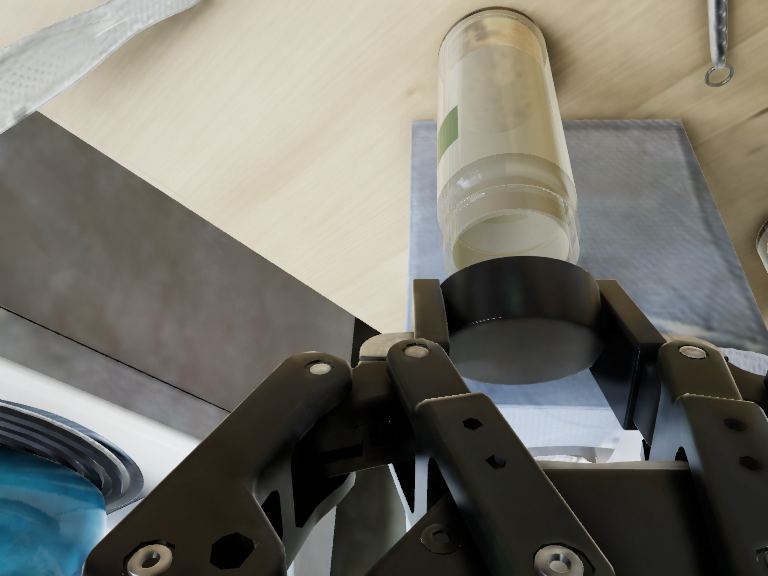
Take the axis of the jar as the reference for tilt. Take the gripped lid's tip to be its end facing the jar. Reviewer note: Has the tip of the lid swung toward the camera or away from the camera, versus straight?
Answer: The tip has swung 9.6° toward the camera.

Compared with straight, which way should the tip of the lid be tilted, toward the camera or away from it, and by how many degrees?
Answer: Away from the camera, 9.6°
